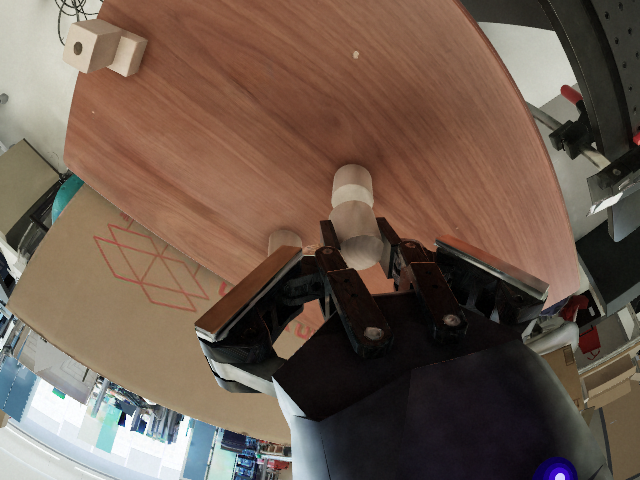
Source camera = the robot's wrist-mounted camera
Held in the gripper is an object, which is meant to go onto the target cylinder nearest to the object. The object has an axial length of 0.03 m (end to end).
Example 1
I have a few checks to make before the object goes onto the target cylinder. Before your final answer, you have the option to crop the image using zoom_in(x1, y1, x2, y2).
zoom_in(300, 160, 420, 280)
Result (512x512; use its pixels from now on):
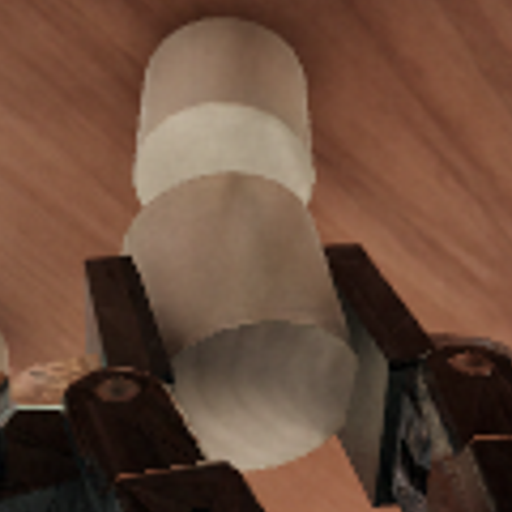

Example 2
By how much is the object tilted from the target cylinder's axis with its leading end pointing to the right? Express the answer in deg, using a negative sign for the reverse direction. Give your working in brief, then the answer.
Leading end at (219, 249)
20 mm back along its center line: (244, 345)
If it were straight, that would be at (216, 343)
The difference has a component of 27.1 px to the right
At about 7.49 px/mm, that's 27.1 / 7.49 = 3.6 mm
Its back end leans asin(3.6 / 20) = 10° that way, so its leading end points to the left
Answer: -10

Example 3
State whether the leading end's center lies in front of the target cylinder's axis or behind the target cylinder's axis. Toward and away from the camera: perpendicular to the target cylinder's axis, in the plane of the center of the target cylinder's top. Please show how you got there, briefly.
Leading end at (219, 249), target cylinder at (223, 181)
Gap along the axis ≈ 19.9 mm
Pushed straight on, it lands at (220, 171)
Its miss has a component of 9.6 px toward the viewer
Scale that way ≈ 5.13 px/mm
Offset = 9.6 / 5.13 = 1.9 mm
Answer: in front
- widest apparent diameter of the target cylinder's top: 181 px
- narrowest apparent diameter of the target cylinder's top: 147 px
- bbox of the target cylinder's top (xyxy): [133, 104, 313, 251]
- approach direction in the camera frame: [0.10, -0.68, 0.72]
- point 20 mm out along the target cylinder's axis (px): (222, 260)
